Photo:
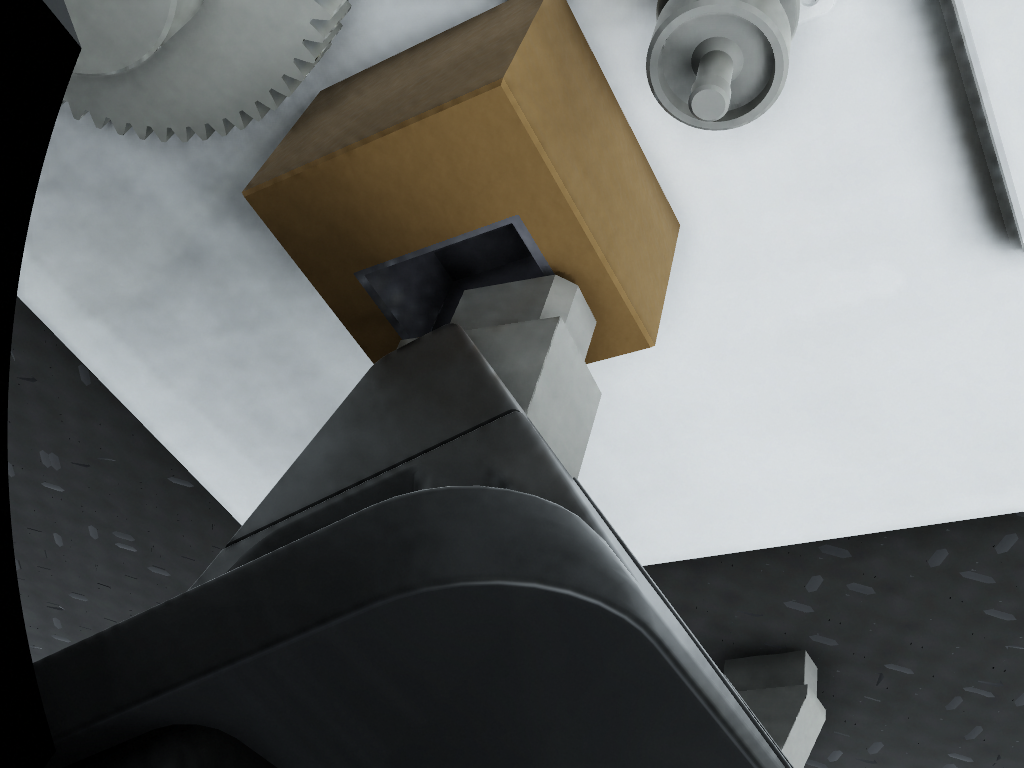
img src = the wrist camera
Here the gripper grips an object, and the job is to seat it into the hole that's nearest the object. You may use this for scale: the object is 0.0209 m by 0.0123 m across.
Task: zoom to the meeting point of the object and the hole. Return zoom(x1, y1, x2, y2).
zoom(270, 0, 860, 590)
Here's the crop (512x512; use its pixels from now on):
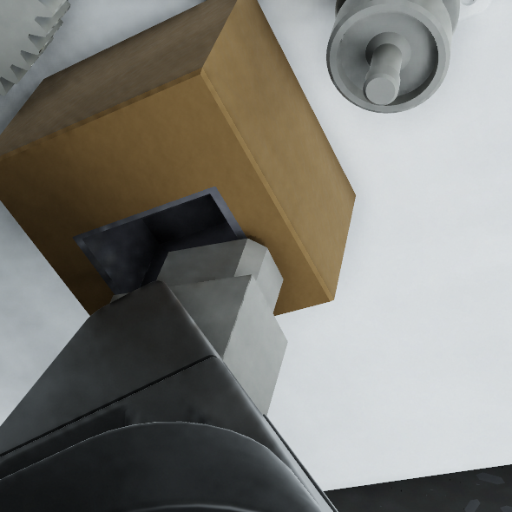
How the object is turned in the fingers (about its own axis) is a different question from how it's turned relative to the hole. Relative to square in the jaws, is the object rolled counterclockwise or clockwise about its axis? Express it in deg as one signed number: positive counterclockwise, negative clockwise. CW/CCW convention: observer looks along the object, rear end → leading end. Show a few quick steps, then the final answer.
Across its leading end, its midline runs from (169, 274) to (272, 258)
Square in the fingers, that would run from (172, 279) to (270, 253)
So it's rolled about 6° clockwise
So: -6
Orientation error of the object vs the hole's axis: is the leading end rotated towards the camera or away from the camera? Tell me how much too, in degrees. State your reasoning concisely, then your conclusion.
Leading end at (219, 266)
10 mm back along its center line: (199, 317)
If it were straight, that would be at (202, 314)
The difference has a component of 4.7 px away from the camera
At about 5.4 px/mm, that's 4.7 / 5.4 = 0.9 mm
Its rear end leans asin(0.9 / 10) = 5° that way, so its leading end points towards the camera
So: towards, 5°
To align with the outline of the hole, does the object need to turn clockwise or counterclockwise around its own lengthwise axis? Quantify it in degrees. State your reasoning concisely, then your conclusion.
Across its leading end, its midline runs from (169, 274) to (272, 258)
Matched to the hole, that would run from (172, 278) to (270, 253)
So it's rolled about 6° clockwise
So: counterclockwise, 6°
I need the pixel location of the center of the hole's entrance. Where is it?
(167, 253)
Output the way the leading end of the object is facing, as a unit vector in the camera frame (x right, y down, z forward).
[0.27, -0.72, 0.64]
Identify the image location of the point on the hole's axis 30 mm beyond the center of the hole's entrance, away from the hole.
(99, 409)
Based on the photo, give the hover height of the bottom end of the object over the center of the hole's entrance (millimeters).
0.9 mm
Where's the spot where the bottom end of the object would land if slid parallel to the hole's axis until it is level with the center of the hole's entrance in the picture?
(220, 262)
